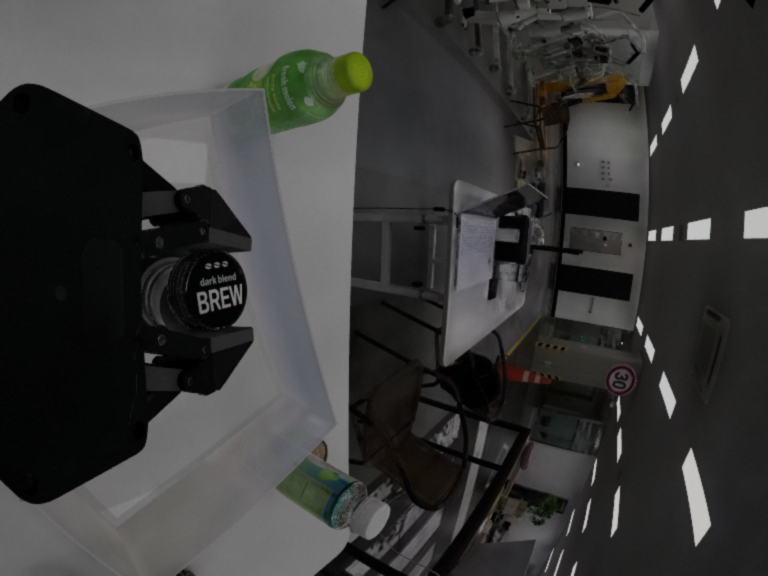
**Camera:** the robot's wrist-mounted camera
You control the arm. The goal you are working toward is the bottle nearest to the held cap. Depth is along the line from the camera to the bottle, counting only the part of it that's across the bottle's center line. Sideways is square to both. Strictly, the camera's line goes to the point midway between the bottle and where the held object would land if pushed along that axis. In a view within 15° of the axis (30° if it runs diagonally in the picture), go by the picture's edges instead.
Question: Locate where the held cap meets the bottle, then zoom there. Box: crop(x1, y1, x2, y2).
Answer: crop(100, 180, 280, 360)
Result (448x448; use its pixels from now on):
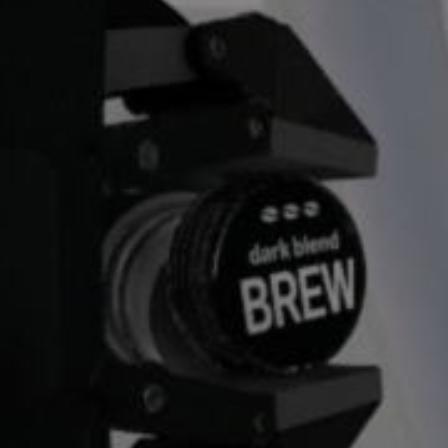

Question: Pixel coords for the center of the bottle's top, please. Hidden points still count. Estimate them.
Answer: [222, 309]

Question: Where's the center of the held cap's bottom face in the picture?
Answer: [245, 275]

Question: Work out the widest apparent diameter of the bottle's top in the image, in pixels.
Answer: 164

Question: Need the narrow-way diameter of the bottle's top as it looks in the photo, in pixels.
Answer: 140

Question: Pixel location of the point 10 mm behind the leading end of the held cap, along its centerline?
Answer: [272, 274]

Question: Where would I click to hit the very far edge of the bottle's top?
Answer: [286, 334]

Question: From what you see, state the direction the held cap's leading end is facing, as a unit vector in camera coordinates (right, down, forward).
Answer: [-0.89, 0.02, 0.46]

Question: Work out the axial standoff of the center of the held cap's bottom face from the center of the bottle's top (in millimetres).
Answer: 7

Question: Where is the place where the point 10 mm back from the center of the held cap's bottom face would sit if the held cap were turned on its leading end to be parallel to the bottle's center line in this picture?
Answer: [267, 283]

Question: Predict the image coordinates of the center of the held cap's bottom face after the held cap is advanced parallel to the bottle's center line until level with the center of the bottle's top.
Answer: [230, 269]

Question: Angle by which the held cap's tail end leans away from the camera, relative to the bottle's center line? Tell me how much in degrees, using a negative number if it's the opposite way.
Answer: 3

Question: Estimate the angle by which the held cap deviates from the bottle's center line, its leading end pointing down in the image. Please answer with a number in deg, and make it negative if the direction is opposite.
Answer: 11

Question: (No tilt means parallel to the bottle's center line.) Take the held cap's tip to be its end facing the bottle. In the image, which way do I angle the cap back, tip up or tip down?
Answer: Tip up
